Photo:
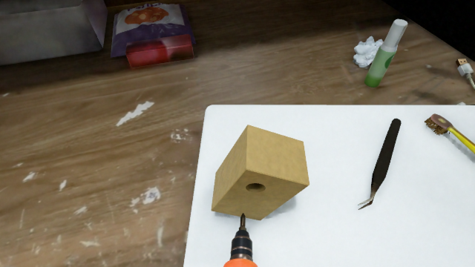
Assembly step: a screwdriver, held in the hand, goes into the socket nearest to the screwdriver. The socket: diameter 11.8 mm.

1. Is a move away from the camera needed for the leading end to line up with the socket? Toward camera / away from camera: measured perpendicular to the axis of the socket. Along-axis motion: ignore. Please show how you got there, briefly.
Leading end at (243, 213), socket at (255, 187)
Gap along the axis ≈ 13.2 mm
Pushed straight in, it lands at (244, 192)
Its miss has a component of 5.0 px away from the camera
Scale that way ≈ 0.75 px/mm
Offset = 5.0 / 0.75 = 6.7 mm
Answer: No

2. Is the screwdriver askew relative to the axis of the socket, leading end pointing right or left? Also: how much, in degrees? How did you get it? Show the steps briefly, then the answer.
Leading end at (243, 213)
20 mm back along its center line: (241, 245)
If it were straight, that would be at (241, 249)
The difference has a component of 0.2 px right
At about 1.9 px/mm, that's 0.2 / 1.9 = 0.1 mm
Its tail end leans asin(0.1 / 20) = 0° that way
Answer: 0 deg

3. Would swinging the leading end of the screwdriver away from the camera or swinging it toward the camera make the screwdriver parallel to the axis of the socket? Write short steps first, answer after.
Leading end at (243, 213)
20 mm back along its center line: (241, 245)
If it were straight, that would be at (241, 249)
The difference has a component of 2.9 px toward the camera
At about 0.52 px/mm, that's 2.9 / 0.52 = 5.6 mm
Its tail end leans asin(5.6 / 20) = 16° that way, so its leading end points away from the camera
Answer: Toward
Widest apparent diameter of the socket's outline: 20 px
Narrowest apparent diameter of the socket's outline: 9 px
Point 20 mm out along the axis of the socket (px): (255, 221)
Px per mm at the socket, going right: 1.7
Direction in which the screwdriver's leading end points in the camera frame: [0.05, -0.57, 0.82]
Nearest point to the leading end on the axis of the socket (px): (255, 209)
